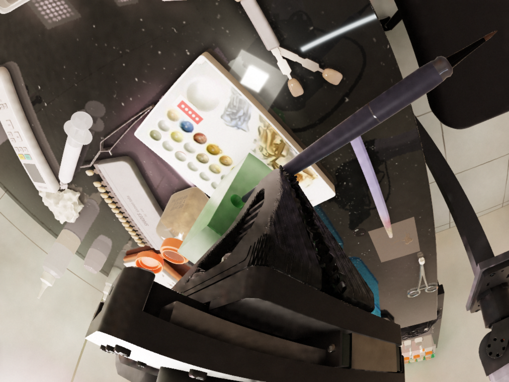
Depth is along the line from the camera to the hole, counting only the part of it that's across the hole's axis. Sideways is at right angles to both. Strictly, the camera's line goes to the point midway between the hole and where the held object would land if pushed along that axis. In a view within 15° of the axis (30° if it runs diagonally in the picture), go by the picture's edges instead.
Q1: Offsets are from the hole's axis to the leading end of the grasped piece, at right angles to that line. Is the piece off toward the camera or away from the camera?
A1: away from the camera
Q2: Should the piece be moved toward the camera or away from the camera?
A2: toward the camera
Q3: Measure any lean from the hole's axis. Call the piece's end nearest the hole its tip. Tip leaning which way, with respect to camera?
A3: Away from the camera.
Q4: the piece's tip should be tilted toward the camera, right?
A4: yes
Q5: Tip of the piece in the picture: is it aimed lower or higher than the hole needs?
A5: higher
